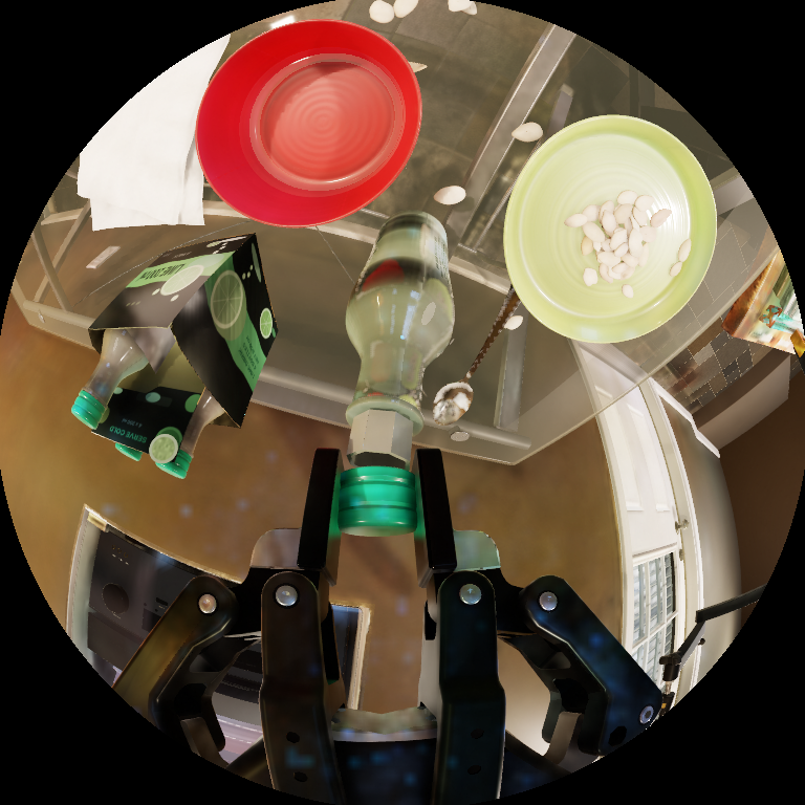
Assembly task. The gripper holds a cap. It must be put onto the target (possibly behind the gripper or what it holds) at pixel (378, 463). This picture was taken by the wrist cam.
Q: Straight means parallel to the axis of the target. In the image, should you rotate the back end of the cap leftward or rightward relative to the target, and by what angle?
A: Leftward, 7°
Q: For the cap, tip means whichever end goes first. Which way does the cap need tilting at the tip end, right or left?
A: Right
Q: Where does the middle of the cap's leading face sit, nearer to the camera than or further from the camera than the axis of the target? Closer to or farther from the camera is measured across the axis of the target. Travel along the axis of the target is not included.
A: further
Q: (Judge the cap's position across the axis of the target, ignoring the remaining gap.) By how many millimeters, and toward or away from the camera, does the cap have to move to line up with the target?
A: 5.3 mm toward the camera.
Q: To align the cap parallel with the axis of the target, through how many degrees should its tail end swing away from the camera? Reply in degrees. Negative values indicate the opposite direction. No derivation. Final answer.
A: 1
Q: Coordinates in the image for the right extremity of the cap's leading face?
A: (416, 480)
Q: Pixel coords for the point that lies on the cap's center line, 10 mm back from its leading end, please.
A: (377, 510)
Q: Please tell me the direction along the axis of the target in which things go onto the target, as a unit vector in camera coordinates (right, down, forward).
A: [0.09, -0.82, 0.56]
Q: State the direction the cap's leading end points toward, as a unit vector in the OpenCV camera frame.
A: [-0.04, -0.82, 0.57]
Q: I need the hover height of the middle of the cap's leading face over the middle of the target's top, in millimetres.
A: 3.7
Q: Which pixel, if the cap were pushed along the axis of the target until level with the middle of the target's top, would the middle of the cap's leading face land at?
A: (378, 469)
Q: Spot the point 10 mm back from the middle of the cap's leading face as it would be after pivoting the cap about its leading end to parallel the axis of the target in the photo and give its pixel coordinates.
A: (373, 510)
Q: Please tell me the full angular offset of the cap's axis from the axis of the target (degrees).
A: 8
